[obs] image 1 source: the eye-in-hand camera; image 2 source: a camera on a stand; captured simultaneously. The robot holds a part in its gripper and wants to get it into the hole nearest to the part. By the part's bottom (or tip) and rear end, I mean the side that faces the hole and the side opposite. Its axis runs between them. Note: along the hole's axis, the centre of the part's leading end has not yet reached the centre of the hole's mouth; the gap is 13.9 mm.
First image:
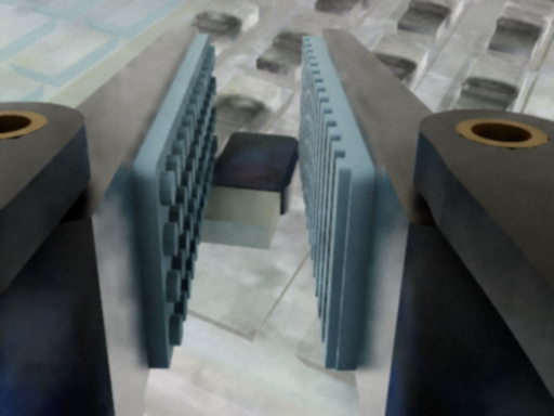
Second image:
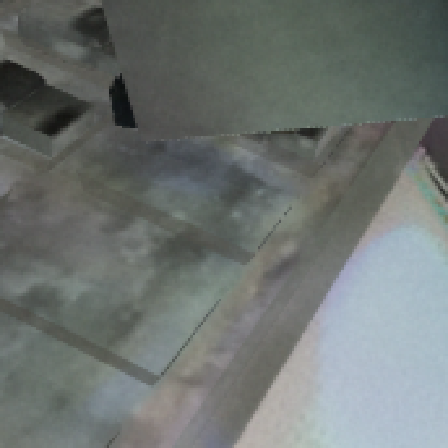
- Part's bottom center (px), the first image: (250, 204)
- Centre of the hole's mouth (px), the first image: (252, 251)
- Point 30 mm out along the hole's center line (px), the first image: (245, 123)
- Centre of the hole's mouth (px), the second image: (192, 178)
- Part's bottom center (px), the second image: (211, 112)
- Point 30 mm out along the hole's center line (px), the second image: (212, 25)
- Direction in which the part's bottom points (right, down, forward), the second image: [-0.05, 0.80, 0.60]
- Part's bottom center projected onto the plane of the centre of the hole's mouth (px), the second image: (202, 178)
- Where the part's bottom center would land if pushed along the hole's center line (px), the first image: (253, 257)
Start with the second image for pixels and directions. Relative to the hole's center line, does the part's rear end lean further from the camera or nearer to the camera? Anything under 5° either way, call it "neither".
neither
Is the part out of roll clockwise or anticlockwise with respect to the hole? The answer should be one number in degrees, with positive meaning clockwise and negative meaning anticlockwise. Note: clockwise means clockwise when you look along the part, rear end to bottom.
-17
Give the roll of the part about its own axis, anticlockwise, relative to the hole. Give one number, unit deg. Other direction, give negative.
17
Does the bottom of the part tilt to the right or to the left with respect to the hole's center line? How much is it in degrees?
10° right
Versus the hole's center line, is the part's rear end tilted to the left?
Yes
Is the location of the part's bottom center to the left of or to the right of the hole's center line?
Right
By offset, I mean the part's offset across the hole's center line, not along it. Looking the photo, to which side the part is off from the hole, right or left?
Right
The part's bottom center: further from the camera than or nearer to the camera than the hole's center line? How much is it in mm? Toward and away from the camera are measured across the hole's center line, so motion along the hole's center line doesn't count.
0 mm
